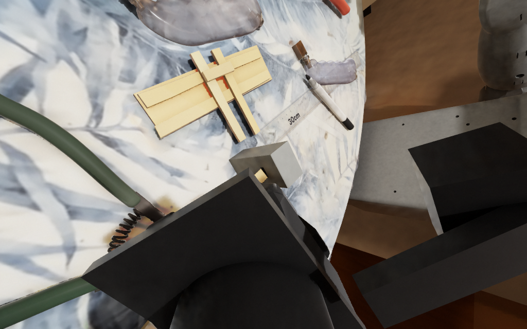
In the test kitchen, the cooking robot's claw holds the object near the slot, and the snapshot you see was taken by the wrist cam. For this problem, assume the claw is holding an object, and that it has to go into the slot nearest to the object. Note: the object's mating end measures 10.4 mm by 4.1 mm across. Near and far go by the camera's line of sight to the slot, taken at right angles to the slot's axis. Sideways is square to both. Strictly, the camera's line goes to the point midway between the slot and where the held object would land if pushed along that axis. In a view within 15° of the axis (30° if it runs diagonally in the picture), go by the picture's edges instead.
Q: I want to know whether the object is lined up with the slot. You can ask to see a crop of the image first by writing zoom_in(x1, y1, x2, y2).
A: zoom_in(220, 110, 320, 210)
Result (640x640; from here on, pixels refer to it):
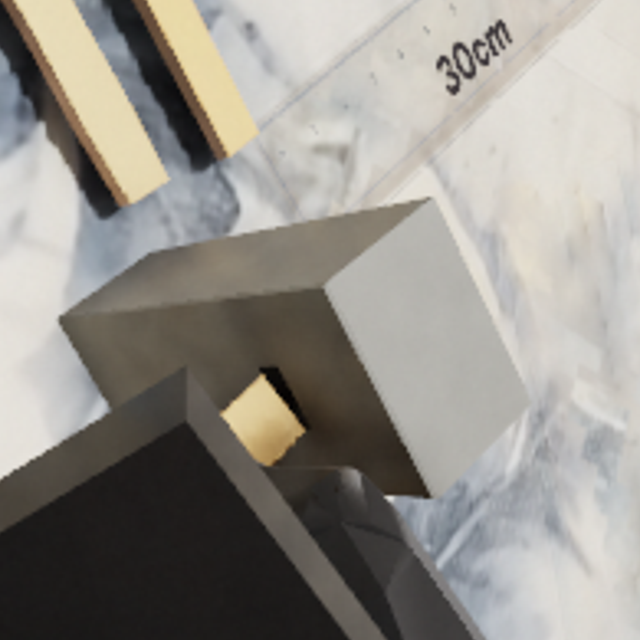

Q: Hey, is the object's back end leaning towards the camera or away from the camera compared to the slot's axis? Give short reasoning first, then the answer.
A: If it were straight, the object would be seen about 60° from end-on
It's seen about 68° from end-on
Its back end leans 68 - 60 = 8° away from the camera, so its leading end points towards the camera
=> away

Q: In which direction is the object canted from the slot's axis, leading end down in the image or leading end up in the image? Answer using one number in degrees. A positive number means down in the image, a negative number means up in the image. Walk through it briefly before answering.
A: Leading end at (283, 403)
10 mm back along its center line: (235, 449)
If it were straight, that would be at (235, 444)
The difference has a component of 4.4 px down in the image
At about 7.22 px/mm, that's 4.4 / 7.22 = 0.6 mm
Its back end leans asin(0.6 / 10) = 3° that way, so its leading end points up in the image
=> -3

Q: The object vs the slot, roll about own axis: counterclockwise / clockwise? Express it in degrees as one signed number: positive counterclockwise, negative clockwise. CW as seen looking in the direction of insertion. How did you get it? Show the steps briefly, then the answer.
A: Across its leading end, its midline runs from (259, 377) to (307, 429)
Matched to the slot, that would run from (264, 375) to (302, 430)
So it's rolled about 20° counterclockwise
=> 20
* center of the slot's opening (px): (285, 398)
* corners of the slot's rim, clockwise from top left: (257, 366), (277, 365), (312, 430), (292, 430)
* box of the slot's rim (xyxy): [257, 365, 312, 430]
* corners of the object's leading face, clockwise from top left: (255, 380), (263, 373), (312, 426), (302, 432)
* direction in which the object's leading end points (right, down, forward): [0.67, -0.63, 0.40]

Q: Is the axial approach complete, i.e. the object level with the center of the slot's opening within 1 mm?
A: yes
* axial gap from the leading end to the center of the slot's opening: 0.8 mm
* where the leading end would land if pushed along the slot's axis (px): (287, 400)
